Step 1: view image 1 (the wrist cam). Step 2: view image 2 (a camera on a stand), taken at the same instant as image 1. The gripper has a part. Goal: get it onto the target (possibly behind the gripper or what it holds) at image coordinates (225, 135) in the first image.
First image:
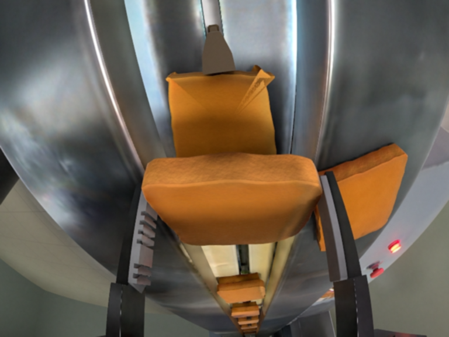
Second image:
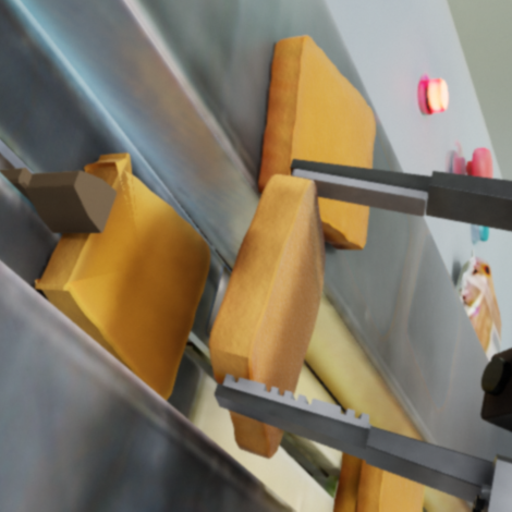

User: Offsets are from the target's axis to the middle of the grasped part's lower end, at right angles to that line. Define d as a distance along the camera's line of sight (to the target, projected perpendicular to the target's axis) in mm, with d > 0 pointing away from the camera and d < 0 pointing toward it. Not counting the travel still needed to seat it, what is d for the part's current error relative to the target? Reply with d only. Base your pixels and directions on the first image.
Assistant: 26.3

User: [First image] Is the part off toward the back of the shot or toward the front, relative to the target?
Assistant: Toward the back

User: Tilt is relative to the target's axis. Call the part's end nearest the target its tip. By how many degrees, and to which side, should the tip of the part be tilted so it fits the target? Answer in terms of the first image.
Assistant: 4° to the left

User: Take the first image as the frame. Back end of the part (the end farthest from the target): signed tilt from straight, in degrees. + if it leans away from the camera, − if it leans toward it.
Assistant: 16°

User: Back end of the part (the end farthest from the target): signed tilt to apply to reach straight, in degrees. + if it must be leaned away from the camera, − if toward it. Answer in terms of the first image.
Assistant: -16°

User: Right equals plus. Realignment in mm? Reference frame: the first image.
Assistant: -2.4 mm

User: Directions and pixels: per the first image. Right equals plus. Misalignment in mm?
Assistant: 2.4 mm
